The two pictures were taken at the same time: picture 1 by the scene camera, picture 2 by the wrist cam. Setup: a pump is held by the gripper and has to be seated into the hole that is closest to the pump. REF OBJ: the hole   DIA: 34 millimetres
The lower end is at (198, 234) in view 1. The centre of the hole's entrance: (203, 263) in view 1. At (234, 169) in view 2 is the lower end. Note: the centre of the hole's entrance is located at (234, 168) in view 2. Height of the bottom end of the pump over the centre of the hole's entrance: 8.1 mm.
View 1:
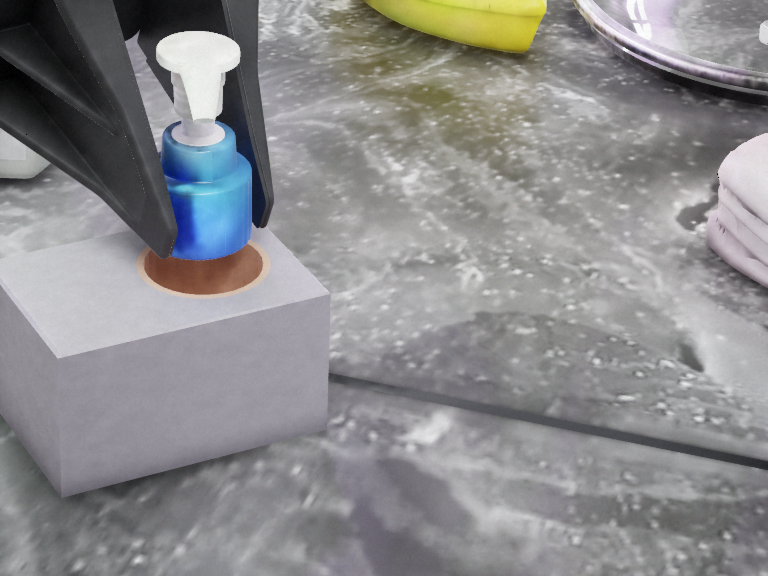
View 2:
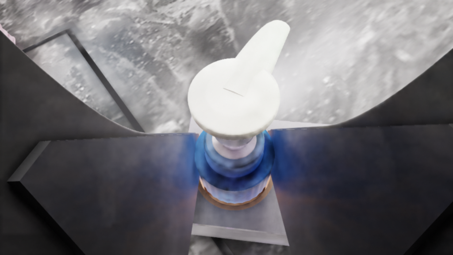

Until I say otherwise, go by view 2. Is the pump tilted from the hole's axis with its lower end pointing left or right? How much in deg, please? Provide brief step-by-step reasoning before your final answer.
Lower end at (234, 169)
50 mm back along its center line: (234, 107)
If it were straight, that would be at (235, 108)
The difference has a component of 0.9 px left
At about 3.7 px/mm, that's 0.9 / 3.7 = 0.2 mm
Its top leans asin(0.2 / 50) = 0° that way
Final answer: 0°
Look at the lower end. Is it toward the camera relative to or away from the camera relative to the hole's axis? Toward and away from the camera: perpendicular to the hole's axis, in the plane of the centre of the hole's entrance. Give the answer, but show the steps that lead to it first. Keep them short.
View 2: lower end at (234, 169), hole at (234, 168)
View 1: lower end at (198, 234), hole at (203, 263)
Let g be the gap along the axis, d the offset away from view 2's camera, and s the offset to the right in view 2
s ≈ 0.1 mm
In view 2 it looks -0.1 mm out along the axis: 0.33 g + 0.95 d = -0.1
In view 1 it looks 8.2 mm out along the axis: 0.86 g - 0.44 d - 0.25 s = 8.2
Solving: g = 8.1 mm, d = -2.9 mm
Final answer: toward
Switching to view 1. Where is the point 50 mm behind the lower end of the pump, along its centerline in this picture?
(199, 75)
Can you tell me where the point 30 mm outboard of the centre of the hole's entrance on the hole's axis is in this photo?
(203, 170)
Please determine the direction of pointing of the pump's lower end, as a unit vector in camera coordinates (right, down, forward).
[-0.04, 0.86, 0.51]
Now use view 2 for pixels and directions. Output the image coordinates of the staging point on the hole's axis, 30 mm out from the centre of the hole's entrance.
(234, 142)
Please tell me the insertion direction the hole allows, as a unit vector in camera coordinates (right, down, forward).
[0.03, 0.47, 0.88]
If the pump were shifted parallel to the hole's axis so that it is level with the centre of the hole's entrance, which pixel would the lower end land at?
(234, 174)
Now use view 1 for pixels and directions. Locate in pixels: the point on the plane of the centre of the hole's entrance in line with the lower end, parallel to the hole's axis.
(197, 259)
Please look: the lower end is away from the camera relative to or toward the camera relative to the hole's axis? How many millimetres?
away, 2.4 mm
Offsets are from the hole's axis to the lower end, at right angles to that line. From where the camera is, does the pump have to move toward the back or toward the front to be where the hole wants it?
front
